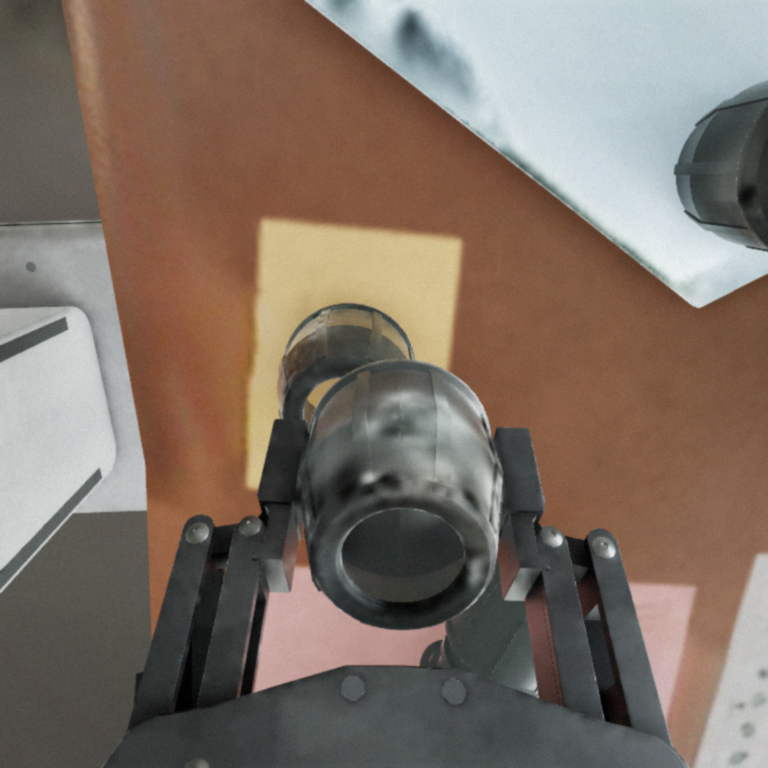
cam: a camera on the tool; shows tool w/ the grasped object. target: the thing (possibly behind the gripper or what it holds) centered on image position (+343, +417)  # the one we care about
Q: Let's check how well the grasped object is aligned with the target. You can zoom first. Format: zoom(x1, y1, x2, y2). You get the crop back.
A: zoom(180, 210, 610, 640)
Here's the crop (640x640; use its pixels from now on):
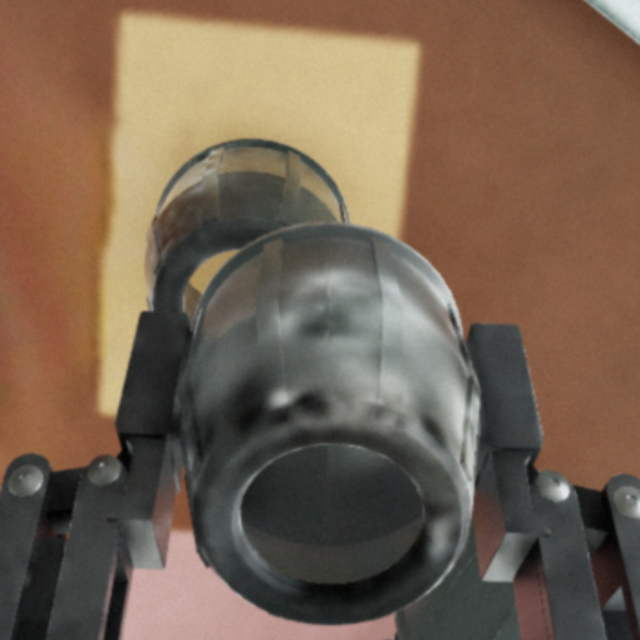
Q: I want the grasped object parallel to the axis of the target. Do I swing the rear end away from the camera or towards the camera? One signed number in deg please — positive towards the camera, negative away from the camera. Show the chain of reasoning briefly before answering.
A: If it were straight, the grasped object would be seen about 26° from end-on
It's seen about 29° from end-on
Its rear end leans 29 - 26 = 3° away from the camera, so its leading end points towards the camera
Answer: 3
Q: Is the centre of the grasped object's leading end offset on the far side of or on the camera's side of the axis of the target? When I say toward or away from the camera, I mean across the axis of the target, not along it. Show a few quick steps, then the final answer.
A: Leading end at x=326, y=346, target at x=243, y=309
Gap along the axis ≈ 13.3 mm
Pushed straight on, it lands at x=323, y=316
Its miss has a component of 6.3 px away from the camera
Scale that way ≈ 4.89 px/mm
Offset = 6.3 / 4.89 = 1.3 mm
Answer: Far side
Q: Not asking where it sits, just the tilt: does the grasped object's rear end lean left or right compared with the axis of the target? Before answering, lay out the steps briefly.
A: Leading end at x=326, y=346
30 mm back along its center line: x=329, y=449
If it were straight, that would be at x=336, y=440
The difference has a component of 6.3 px left
At about 7.13 px/mm, that's 6.3 / 7.13 = 0.9 mm
Its rear end leans asin(0.9 / 30) = 2° that way, so its leading end points right
Answer: Left
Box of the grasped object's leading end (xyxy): [192, 221, 460, 457]
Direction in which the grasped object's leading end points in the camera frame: [0.01, -0.38, 0.92]
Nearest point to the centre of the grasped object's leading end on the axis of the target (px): x=240, y=339
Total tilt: 3°
